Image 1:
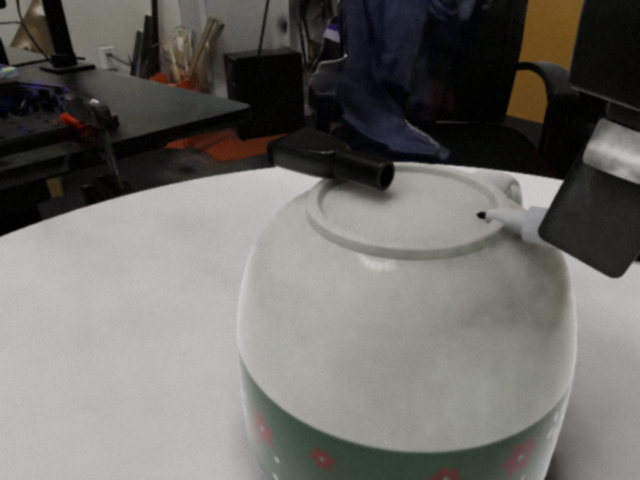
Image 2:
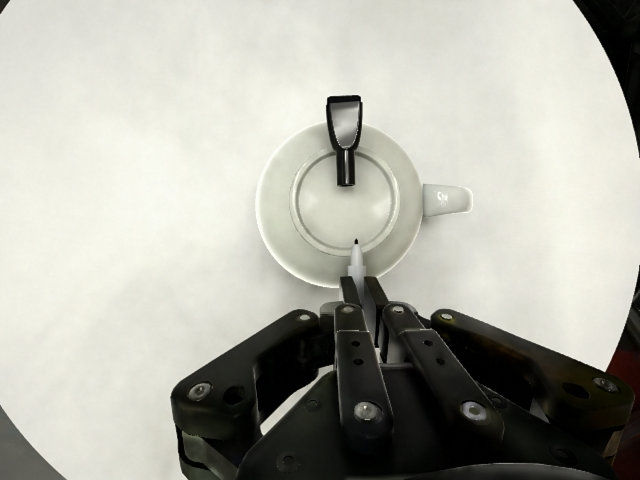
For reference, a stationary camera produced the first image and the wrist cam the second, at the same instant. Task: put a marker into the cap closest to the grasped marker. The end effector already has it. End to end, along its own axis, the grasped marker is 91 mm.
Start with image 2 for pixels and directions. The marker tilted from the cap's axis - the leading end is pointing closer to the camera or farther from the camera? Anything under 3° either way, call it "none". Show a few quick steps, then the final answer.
If it were straight, the marker would be seen about 93° from end-on
It's seen about 84° from end-on
Its tail end leans 93 - 84 = 9° closer to the camera, so its leading end points farther from the camera
Final answer: Farther
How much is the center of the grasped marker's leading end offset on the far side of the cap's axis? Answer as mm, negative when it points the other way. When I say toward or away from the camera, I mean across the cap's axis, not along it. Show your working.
Image 2: leading end at (356, 237), cap at (346, 185)
Image 1: leading end at (475, 214), cap at (386, 175)
Let g be the gap along the axis, d the offset away from image 2's camera, and s the offset to the right in image 2
s ≈ 4.6 mm
In image 2 it looks 29.6 mm out along the axis: 0.99 g + 0.12 d = 29.6
In image 1 it looks 3.5 mm across the axis (down is positive): 0.83 d - 0.56 s = 3.5
Solving: g = 29.0 mm, d = 7.3 mm
Final answer: 7.3
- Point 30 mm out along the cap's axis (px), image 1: (473, 201)
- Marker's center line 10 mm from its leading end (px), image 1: (508, 220)
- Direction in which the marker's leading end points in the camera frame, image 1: [-0.71, -0.20, 0.67]
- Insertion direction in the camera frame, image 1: [-0.75, -0.32, 0.59]
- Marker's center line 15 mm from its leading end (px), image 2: (356, 263)
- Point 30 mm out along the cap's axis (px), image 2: (348, 240)
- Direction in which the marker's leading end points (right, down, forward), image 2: [0.00, -1.00, 0.10]
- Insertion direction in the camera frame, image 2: [-0.04, -1.00, -0.05]
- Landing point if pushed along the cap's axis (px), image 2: (354, 186)
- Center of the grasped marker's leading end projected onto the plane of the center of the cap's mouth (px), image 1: (395, 189)
